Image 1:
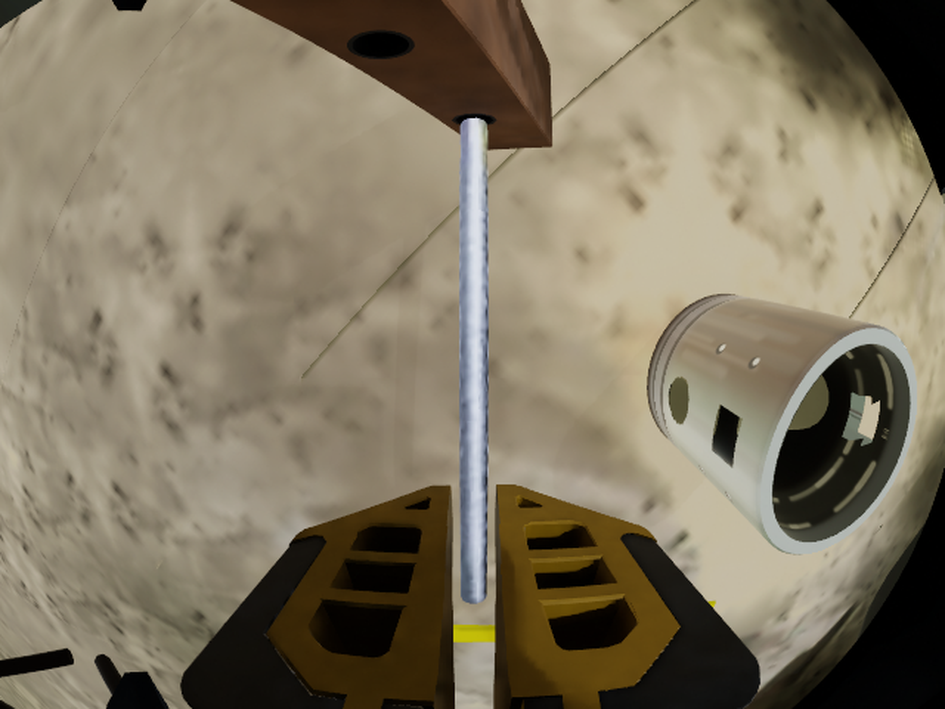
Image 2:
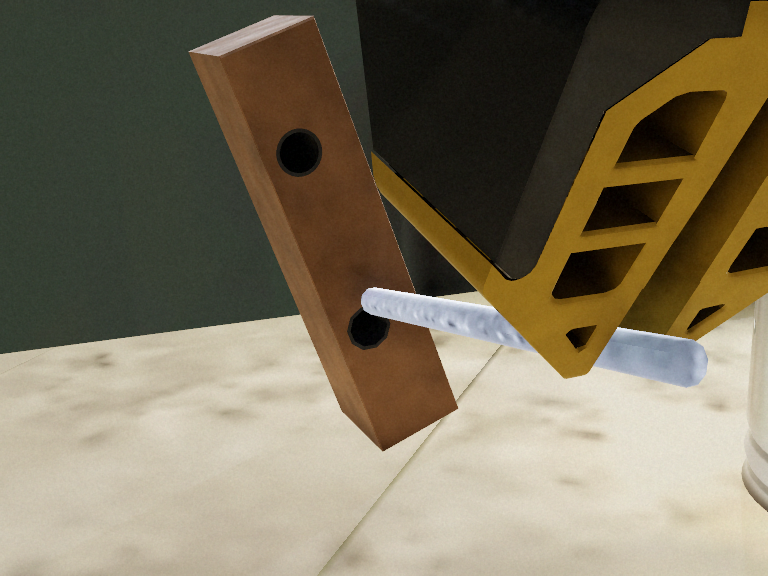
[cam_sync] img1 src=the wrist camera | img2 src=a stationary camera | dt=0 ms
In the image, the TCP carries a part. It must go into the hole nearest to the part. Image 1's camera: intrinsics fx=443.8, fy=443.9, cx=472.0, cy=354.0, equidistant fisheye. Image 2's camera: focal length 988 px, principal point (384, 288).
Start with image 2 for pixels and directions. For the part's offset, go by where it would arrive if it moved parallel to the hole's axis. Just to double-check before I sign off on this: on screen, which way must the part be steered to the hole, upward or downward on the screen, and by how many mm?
Downward, 7.6 mm
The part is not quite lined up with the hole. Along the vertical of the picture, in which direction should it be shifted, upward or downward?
Downward
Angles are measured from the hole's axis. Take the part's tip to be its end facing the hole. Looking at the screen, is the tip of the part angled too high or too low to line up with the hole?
Too low
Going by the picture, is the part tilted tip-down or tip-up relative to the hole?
tip-down
